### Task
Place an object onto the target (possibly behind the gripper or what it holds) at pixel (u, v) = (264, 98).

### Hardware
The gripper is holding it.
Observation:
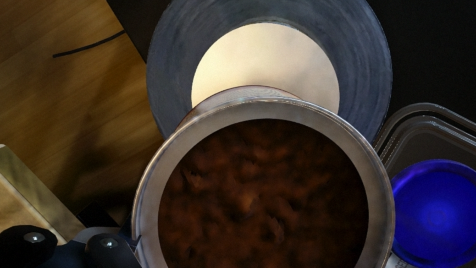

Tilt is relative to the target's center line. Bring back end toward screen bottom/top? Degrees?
Toward screen bottom, 2.6°

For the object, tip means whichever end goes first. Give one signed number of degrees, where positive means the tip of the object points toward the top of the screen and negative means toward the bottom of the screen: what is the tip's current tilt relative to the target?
-2.6

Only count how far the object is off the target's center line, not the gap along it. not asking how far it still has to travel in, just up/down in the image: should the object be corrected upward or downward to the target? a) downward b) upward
b

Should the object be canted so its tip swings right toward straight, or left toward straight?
Right

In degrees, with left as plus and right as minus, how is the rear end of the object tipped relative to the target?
-8.4°

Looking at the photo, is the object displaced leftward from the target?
Yes

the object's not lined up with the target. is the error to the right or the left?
to the left

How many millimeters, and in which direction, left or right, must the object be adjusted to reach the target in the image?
5.0 mm, right
